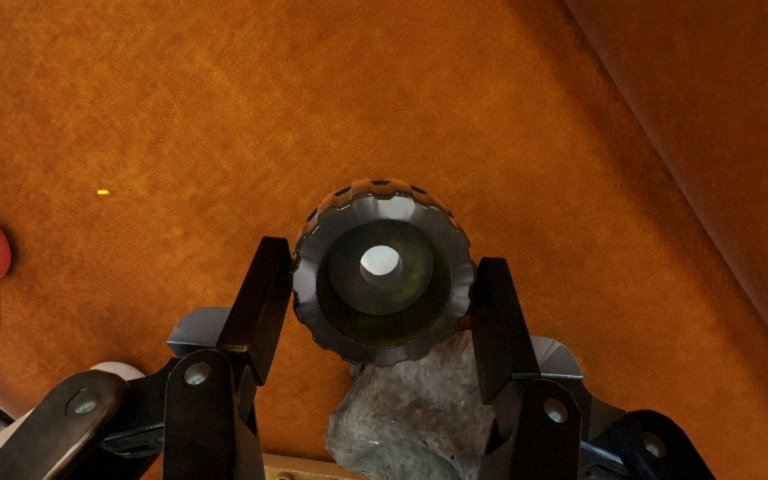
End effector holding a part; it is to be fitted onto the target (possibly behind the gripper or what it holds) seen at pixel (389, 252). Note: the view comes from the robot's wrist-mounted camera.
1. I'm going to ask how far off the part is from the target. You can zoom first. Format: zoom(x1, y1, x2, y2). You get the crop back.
zoom(260, 100, 530, 370)
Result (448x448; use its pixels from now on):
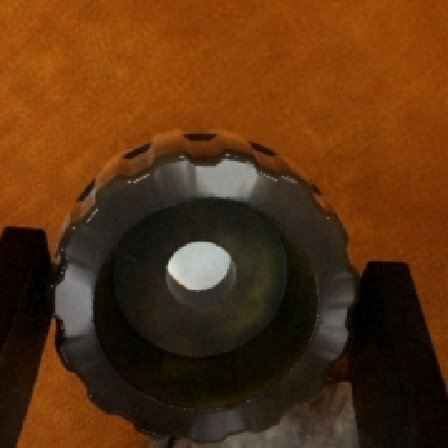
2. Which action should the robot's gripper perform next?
Tilt the part's back end 9° left and 7° away from the camera, pivoting on its leading end. Shift the part 3.4 mm right. Then guide it straight on.
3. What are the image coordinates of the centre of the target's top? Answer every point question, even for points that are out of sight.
(214, 253)
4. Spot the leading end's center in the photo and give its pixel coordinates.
(197, 259)
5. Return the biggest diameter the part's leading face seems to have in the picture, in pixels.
258 px
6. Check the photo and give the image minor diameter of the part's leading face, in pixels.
246 px
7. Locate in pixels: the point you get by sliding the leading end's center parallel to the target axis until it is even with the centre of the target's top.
(201, 248)
